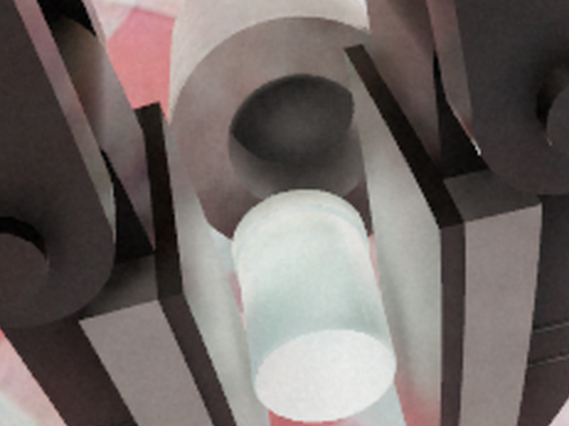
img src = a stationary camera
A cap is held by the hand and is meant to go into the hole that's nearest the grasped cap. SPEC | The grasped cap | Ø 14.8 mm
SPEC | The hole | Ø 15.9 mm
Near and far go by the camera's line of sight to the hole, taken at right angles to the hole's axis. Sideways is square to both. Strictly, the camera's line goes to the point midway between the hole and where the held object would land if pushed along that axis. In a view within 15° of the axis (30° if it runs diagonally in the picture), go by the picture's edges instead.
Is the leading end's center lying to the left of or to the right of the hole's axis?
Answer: left
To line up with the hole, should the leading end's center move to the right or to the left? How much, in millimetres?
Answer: 2.8 mm right
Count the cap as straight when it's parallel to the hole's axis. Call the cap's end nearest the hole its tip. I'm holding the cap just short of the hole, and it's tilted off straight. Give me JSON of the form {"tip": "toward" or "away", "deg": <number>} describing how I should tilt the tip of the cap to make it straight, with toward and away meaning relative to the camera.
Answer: {"tip": "away", "deg": 9}
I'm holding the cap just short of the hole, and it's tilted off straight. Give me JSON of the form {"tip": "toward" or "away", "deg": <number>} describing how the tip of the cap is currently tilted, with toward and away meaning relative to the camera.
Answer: {"tip": "toward", "deg": 9}
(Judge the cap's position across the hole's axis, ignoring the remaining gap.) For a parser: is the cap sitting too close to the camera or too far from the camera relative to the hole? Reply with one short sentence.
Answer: It is too far from the camera.
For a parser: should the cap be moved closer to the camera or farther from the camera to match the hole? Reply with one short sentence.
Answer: It should be moved closer to the camera.
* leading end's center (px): (299, 243)
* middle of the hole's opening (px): (301, 144)
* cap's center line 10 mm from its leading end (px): (313, 310)
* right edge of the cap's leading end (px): (364, 229)
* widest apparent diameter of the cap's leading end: 134 px
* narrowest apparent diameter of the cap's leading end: 103 px
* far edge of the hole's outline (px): (316, 208)
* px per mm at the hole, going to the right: 9.2
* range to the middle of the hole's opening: 8.4 cm
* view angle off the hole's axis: 26°
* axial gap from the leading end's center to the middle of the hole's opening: 4.0 mm
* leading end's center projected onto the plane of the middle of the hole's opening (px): (295, 224)
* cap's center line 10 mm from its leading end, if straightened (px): (309, 298)
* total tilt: 9°
